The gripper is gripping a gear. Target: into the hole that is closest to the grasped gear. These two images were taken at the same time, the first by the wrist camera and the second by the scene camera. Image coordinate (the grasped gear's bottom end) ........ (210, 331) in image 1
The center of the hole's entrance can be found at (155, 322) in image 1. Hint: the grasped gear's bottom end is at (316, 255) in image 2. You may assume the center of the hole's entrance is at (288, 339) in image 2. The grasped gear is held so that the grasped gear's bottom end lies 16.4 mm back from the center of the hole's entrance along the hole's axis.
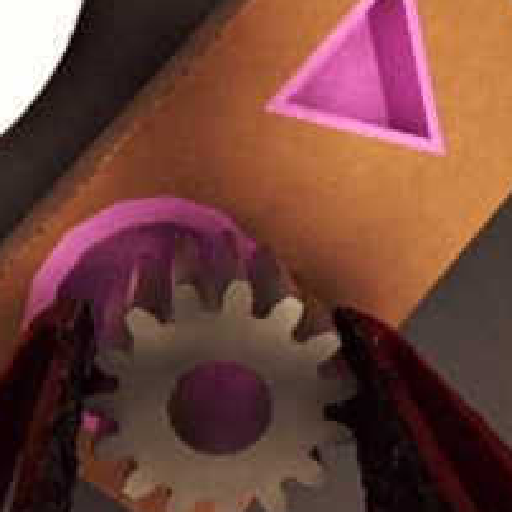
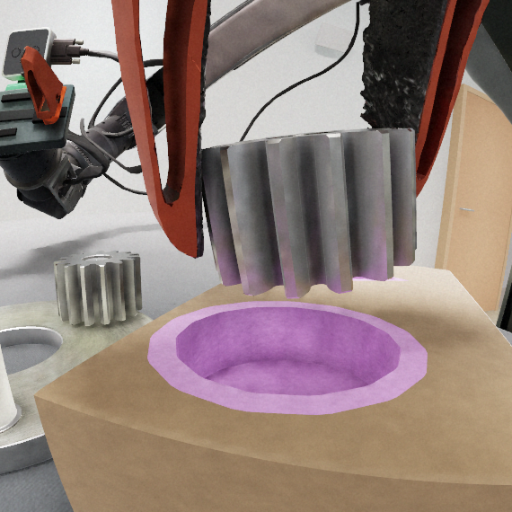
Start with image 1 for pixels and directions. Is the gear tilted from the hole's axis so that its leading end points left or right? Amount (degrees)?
14° right
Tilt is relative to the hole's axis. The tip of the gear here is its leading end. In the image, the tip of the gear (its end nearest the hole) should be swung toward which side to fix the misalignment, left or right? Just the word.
left
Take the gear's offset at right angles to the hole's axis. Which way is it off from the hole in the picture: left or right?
Right
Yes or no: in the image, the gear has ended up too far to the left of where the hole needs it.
No
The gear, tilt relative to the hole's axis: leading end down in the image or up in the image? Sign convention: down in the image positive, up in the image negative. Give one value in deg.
-3
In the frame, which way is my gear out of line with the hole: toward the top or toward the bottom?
top
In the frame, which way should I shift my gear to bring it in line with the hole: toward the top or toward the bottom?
bottom
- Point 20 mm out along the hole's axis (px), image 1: (176, 362)
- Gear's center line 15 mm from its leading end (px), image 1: (215, 372)
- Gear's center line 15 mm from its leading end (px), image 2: (308, 185)
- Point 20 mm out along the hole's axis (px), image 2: (294, 241)
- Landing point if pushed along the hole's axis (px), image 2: (310, 328)
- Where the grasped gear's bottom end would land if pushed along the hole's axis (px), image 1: (188, 302)
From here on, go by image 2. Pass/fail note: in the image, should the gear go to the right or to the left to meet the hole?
To the left
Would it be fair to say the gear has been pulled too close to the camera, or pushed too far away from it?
pushed
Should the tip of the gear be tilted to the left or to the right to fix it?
The tip should be tilted to the left.
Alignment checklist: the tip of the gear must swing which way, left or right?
left
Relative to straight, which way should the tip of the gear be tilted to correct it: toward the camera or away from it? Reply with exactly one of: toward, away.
toward
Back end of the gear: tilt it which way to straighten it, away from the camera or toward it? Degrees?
Away from the camera, 10°
